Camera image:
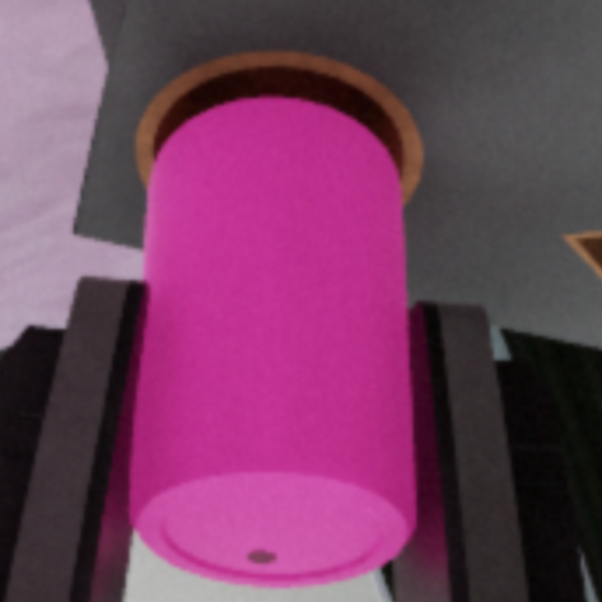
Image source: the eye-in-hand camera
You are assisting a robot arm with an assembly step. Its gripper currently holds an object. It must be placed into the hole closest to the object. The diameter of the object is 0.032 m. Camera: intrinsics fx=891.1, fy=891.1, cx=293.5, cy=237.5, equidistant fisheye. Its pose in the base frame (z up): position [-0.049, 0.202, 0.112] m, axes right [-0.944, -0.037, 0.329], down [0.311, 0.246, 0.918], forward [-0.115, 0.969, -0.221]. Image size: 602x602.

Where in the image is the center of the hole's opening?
(278, 163)
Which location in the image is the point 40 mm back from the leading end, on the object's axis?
(263, 474)
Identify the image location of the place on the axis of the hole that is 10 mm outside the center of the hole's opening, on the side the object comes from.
(275, 220)
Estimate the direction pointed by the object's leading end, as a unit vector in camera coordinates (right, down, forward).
[0.01, -0.71, 0.70]
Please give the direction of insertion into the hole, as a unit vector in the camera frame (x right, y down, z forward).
[0.02, -0.77, 0.64]
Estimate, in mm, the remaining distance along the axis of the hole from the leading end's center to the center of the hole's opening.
6.0 mm
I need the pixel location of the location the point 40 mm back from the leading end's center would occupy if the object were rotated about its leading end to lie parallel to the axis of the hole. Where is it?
(261, 488)
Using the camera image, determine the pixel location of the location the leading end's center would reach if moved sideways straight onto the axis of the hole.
(276, 196)
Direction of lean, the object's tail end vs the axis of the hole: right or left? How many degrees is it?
right, 0.3°
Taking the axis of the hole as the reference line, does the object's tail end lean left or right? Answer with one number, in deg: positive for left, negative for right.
-0.3
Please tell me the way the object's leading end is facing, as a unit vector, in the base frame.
[-0.31, 0.50, -0.80]
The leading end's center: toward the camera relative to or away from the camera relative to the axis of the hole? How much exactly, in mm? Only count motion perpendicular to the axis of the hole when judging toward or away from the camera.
0.0 mm
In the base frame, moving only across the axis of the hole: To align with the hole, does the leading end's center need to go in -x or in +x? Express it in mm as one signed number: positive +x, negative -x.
-0.2
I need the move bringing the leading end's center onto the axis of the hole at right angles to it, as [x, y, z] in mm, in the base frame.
[-0.2, 0.0, 0.1]
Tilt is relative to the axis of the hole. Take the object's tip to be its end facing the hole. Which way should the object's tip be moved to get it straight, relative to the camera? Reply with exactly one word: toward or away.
toward
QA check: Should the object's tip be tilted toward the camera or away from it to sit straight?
The tip should be tilted 4.5° toward the camera.
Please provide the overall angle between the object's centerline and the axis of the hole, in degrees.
4.5°
